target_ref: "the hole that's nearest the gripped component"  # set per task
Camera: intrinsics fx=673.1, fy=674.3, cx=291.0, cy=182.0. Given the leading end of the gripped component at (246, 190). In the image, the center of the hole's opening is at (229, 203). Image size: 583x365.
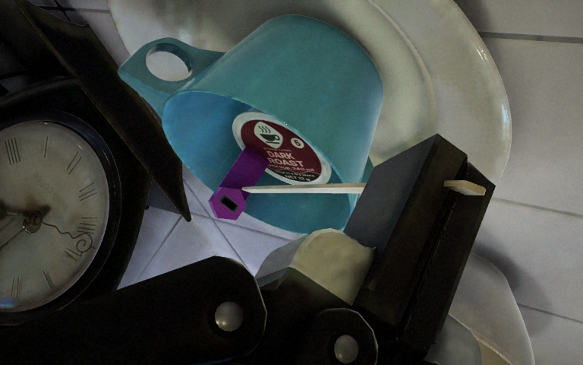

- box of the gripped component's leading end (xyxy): [241, 186, 252, 193]
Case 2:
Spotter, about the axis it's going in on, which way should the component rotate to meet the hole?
Clockwise
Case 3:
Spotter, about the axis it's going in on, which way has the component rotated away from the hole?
Counterclockwise
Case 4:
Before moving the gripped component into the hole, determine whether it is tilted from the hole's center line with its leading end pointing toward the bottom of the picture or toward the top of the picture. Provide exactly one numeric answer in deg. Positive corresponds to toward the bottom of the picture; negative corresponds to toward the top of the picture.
-0.3
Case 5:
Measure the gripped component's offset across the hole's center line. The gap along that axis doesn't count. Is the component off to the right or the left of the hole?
It's off to the right.
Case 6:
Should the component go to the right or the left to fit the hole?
It should go to the left.
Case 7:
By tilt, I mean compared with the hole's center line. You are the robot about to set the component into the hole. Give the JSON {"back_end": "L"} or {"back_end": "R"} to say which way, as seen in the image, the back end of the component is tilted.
{"back_end": "R"}
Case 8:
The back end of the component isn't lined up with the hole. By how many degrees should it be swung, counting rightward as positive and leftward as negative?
-4.8°
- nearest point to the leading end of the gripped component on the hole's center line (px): (229, 203)
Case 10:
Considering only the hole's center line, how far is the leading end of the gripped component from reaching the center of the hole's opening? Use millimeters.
Hard to tell from nearly end-on: roughly 0 to 12 mm. A look from the side would help.
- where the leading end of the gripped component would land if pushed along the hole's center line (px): (246, 190)
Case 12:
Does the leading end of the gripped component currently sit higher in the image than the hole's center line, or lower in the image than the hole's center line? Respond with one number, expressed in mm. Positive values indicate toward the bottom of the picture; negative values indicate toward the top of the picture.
-5.8
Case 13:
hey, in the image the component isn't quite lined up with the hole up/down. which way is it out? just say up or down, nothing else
up
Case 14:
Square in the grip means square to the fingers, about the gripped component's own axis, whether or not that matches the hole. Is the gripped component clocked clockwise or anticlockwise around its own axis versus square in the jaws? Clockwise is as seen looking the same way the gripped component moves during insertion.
anticlockwise
